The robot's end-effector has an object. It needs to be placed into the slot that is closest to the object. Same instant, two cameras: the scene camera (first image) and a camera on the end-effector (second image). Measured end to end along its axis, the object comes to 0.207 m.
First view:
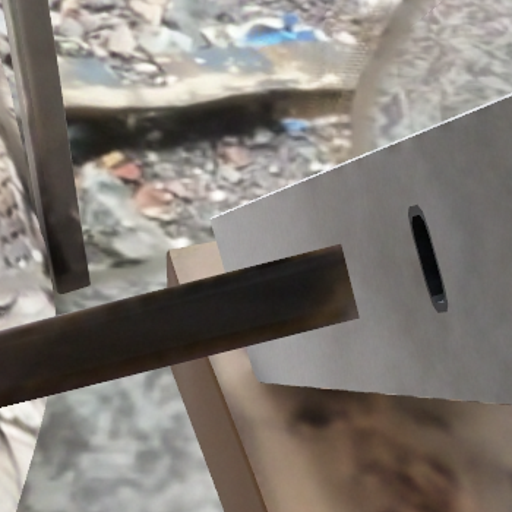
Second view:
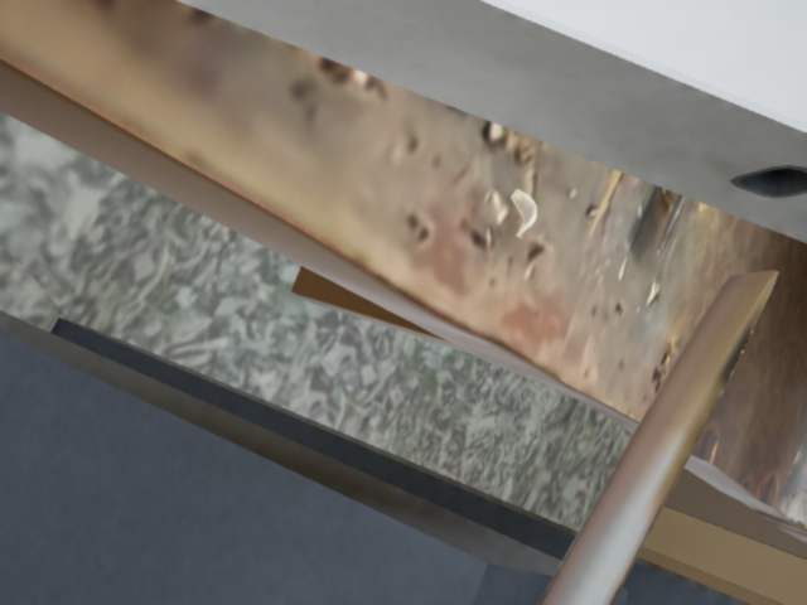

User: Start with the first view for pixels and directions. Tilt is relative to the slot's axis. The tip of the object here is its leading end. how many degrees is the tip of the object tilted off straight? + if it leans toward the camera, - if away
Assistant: +12°
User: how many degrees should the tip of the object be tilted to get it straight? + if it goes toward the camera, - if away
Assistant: -12°
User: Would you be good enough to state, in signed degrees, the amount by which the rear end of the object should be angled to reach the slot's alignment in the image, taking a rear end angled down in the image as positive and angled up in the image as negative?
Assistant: +2°
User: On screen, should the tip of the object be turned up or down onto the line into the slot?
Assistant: up
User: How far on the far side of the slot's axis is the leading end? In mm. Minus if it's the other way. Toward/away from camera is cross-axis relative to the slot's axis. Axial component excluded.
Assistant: 0
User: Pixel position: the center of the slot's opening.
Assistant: (427, 259)
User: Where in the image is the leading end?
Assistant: (350, 280)
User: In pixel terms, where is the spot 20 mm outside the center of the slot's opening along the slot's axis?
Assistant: (267, 305)
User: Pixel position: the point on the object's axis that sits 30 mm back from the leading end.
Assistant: (97, 344)
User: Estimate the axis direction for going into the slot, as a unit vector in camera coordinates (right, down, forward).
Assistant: [0.94, -0.28, 0.20]
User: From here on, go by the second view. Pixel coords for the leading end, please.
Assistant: (752, 274)
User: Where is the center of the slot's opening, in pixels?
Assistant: (781, 182)
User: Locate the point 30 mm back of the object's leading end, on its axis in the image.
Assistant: (608, 540)
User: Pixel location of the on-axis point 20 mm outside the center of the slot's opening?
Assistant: (721, 371)
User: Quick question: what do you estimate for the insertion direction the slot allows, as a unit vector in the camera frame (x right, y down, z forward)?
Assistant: [0.32, -0.95, 0.06]
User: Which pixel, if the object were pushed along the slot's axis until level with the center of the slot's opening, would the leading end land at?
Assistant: (781, 182)
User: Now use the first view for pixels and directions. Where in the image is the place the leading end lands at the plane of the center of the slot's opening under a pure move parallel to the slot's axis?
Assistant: (427, 258)
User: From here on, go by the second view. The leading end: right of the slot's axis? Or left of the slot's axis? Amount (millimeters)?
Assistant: 0 mm
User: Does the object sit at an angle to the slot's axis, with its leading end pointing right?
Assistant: Yes
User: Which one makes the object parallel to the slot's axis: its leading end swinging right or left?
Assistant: Left
